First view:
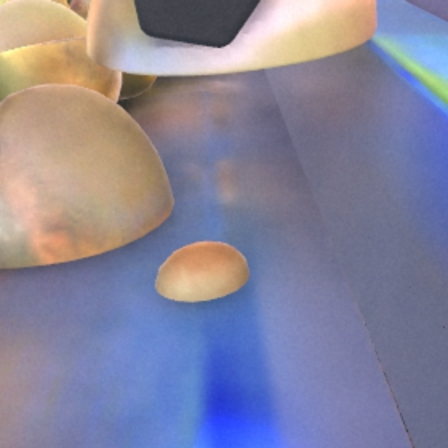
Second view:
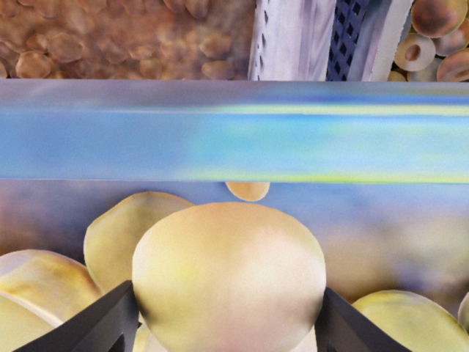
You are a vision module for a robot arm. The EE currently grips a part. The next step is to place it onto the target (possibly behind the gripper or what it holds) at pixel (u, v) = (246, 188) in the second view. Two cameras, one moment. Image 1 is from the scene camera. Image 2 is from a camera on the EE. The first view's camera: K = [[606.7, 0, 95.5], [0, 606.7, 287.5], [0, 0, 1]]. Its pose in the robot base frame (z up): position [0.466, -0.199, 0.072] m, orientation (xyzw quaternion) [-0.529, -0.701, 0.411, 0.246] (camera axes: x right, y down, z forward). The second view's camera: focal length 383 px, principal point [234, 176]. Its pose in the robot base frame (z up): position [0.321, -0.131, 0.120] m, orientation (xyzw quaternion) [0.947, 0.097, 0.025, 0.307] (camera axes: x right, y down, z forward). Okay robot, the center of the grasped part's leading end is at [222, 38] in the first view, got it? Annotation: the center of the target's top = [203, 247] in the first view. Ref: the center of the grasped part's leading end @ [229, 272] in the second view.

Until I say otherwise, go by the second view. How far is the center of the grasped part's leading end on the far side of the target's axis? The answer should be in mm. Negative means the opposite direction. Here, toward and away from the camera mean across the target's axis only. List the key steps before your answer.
The second view: leading end at [229, 272], target at [246, 188]
The first view: leading end at [222, 38], target at [203, 247]
Let g be the gap along the axis, d the offset away from the second view's camera, and s the offset to the right in the second view
s ≈ -5.5 mm
In the second view it looks 24.4 mm out along the axis: 0.61 g + 0.79 d + 0.02 s = 24.4
In the first view it looks 41.8 mm out along the axis: 0.87 g - 0.01 d - 0.49 s = 41.8
Solving: g = 44.9 mm, d = -3.6 mm
Answer: -3.6
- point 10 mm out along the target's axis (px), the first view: [203, 209]
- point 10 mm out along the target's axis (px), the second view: [246, 205]
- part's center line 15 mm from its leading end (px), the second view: [228, 318]
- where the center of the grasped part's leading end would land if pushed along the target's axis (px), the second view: [232, 181]
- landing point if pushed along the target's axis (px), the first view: [218, 236]
